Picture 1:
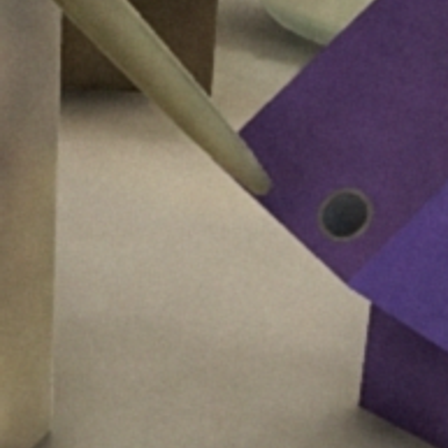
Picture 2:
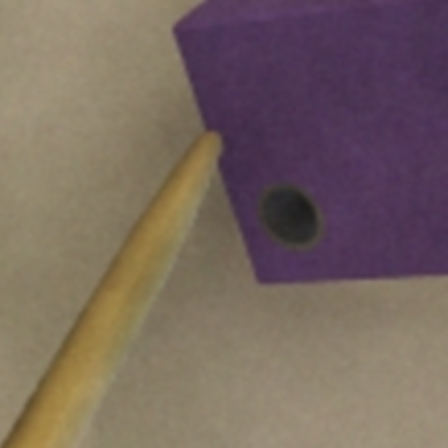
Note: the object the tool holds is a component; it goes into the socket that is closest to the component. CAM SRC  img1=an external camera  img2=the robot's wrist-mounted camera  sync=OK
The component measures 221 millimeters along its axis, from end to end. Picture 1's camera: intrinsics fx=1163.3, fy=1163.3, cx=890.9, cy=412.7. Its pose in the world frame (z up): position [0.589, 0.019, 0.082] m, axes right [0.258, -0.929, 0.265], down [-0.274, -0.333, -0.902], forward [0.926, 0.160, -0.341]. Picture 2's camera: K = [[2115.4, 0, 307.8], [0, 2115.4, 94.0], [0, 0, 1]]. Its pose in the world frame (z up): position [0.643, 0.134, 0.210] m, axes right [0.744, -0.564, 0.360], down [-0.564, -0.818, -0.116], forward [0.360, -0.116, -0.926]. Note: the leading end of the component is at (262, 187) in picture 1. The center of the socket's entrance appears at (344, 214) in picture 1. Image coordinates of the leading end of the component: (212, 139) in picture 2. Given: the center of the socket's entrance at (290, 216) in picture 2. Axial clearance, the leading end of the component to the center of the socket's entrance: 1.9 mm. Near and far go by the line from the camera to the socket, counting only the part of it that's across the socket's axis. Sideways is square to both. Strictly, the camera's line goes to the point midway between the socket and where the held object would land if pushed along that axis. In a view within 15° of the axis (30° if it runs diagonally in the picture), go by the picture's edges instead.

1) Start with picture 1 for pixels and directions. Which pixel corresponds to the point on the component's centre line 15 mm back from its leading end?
(203, 123)
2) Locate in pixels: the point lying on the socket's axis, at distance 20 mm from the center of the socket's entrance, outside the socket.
(234, 131)
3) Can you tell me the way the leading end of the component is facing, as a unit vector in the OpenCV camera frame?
[-0.13, 0.24, 0.96]
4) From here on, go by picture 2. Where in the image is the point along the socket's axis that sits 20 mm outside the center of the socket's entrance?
(175, 335)
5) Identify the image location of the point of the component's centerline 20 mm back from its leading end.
(132, 282)
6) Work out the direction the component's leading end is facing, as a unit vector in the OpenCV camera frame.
[0.27, -0.53, 0.80]
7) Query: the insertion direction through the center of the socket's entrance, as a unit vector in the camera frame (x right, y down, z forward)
[0.44, -0.42, 0.79]
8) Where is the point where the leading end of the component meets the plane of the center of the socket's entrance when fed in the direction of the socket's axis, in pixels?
(223, 129)
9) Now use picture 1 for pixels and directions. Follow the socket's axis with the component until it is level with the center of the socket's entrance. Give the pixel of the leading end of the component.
(272, 194)
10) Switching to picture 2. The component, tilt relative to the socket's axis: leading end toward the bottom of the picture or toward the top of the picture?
Up
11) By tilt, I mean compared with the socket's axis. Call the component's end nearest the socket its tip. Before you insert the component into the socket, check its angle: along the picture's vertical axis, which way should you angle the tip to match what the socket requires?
Down
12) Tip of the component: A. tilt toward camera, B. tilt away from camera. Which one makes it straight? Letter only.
A
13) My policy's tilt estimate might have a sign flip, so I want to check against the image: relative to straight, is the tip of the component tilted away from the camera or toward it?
The tip is tilted away from the camera.
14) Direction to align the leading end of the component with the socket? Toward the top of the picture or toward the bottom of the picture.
Down
